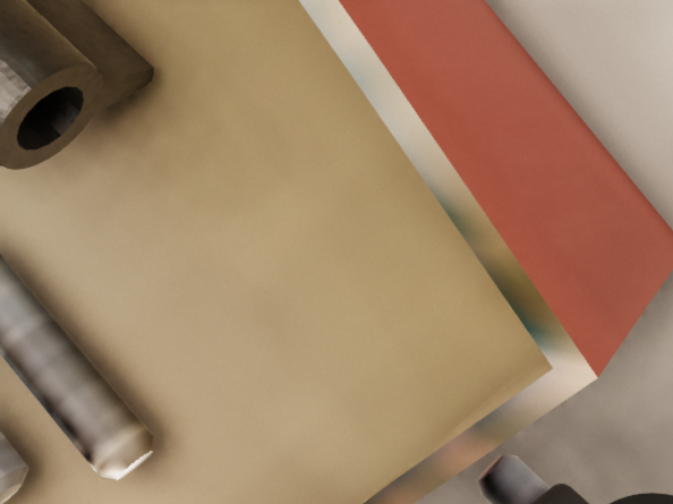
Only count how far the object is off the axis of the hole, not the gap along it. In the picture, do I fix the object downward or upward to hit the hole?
Fix it downward in the picture.
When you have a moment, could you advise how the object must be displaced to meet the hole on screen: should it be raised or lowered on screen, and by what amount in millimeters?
Lowered, 8 mm
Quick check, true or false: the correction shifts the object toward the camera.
False
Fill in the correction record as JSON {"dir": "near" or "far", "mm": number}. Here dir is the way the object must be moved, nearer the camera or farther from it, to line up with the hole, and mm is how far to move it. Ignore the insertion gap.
{"dir": "far", "mm": 2}
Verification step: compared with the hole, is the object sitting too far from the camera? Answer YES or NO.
NO
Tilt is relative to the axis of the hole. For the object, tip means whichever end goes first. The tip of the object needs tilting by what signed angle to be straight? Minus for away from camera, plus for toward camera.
-7°
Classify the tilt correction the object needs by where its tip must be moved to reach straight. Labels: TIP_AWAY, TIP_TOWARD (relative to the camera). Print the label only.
TIP_AWAY
